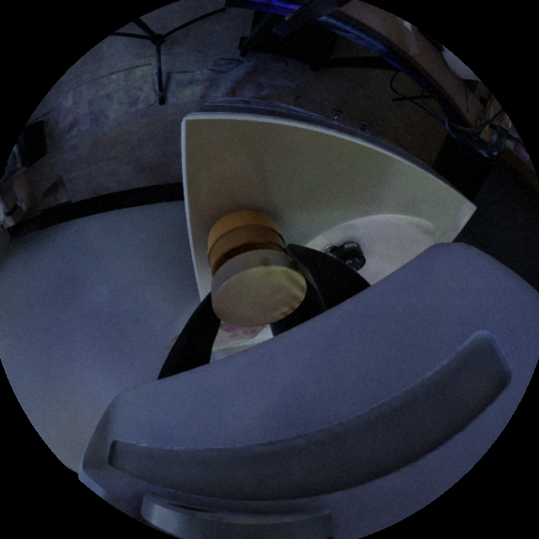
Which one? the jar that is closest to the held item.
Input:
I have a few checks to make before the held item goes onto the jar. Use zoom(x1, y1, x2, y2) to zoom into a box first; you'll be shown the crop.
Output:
zoom(190, 200, 330, 340)
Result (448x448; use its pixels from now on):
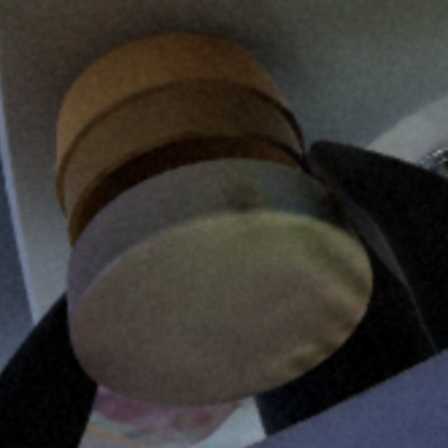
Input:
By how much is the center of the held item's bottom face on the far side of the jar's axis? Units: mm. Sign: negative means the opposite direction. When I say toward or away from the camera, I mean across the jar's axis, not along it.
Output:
2.8
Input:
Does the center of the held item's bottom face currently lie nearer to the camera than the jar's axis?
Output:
No
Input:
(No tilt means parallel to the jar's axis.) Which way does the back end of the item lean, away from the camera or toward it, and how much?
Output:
Toward the camera, 8 degrees.
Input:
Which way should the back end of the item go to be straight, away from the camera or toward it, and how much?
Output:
Away from the camera, 8 degrees.
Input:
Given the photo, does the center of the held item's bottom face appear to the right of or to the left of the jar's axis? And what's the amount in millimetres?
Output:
Right, 0.7 mm
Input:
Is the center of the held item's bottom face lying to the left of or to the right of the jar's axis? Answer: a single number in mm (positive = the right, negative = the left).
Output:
0.7
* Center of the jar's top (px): (195, 222)
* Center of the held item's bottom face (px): (212, 273)
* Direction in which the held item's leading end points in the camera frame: [-0.25, -0.68, 0.69]
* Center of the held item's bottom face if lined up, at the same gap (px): (207, 268)
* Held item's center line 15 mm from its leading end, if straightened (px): (226, 325)
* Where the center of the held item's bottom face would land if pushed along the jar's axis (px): (199, 228)
